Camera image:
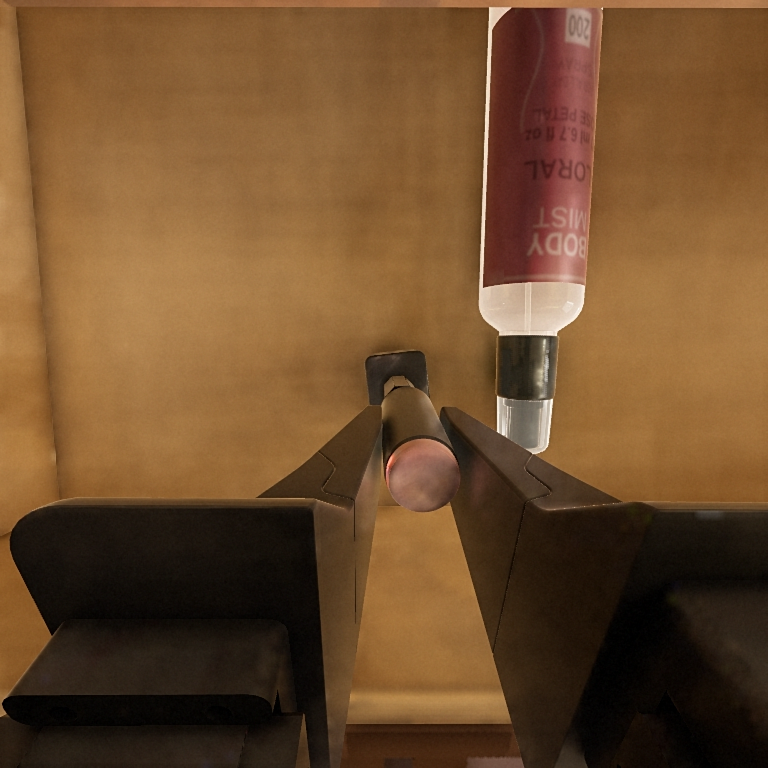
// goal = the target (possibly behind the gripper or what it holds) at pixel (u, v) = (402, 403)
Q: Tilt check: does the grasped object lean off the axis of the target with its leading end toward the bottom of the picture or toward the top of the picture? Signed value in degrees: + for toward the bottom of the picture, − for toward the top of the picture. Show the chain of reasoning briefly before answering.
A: Leading end at x=406, y=412
30 mm back along its center line: x=415, y=448
If it were straight, that would be at x=414, y=434
The difference has a component of 14.6 px toward the bottom of the picture
At about 3.99 px/mm, that's 14.6 / 3.99 = 3.7 mm
Its tail end leans asin(3.7 / 30) = 7° that way, so its leading end points toward the top of the picture
Final answer: -7
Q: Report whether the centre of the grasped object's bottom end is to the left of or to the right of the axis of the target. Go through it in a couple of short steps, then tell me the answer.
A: Leading end at x=406, y=412, target at x=402, y=403
Gap along the axis ≈ 4.8 mm
Pushed straight on, it lands at x=405, y=410
Its miss has a component of 3.1 px to the right
Scale that way ≈ 3.0 px/mm
Offset = 3.1 / 3.0 = 1.0 mm
Final answer: Right
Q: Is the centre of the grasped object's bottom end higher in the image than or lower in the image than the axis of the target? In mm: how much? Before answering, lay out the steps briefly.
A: Leading end at x=406, y=412, target at x=402, y=403
Gap along the axis ≈ 4.8 mm
Pushed straight on, it lands at x=405, y=410
Its miss has a component of 6.1 px toward the bottom of the picture
Scale that way ≈ 2.96 px/mm
Offset = 6.1 / 2.96 = 2.1 mm
Final answer: 2.1 mm lower
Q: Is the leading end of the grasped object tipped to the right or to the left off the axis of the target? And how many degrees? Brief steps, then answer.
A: Leading end at x=406, y=412
30 mm back along its center line: x=415, y=448
If it were straight, that would be at x=414, y=434
The difference has a component of 2.1 px to the right
At about 4.07 px/mm, that's 2.1 / 4.07 = 0.5 mm
Its tail end leans asin(0.5 / 30) = 1° that way, so its leading end points to the left
Final answer: 1 degree left
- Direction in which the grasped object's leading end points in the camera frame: [-0.02, -0.22, 0.97]
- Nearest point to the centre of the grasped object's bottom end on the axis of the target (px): x=403, y=406
